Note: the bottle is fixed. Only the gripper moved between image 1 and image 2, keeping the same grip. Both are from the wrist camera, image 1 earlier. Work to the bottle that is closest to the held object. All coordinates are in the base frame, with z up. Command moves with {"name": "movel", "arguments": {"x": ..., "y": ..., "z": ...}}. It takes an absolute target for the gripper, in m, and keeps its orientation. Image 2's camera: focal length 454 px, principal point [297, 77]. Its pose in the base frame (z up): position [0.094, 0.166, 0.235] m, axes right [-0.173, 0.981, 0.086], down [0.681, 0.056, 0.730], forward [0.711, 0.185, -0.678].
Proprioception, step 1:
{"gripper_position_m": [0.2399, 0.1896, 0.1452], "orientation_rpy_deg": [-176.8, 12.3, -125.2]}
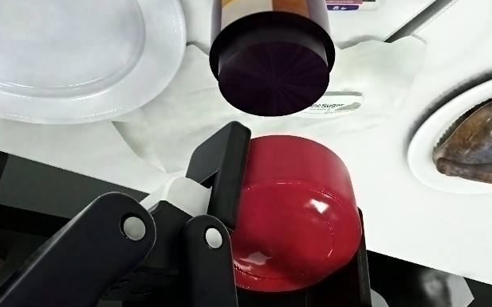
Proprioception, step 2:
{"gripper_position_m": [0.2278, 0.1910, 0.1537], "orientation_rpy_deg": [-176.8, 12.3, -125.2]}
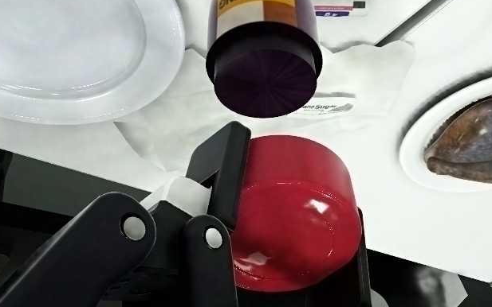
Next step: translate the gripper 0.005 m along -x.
{"name": "movel", "arguments": {"x": 0.2228, "y": 0.1910, "z": 0.1537}}
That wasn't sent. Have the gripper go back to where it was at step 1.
{"name": "movel", "arguments": {"x": 0.2399, "y": 0.1896, "z": 0.1452}}
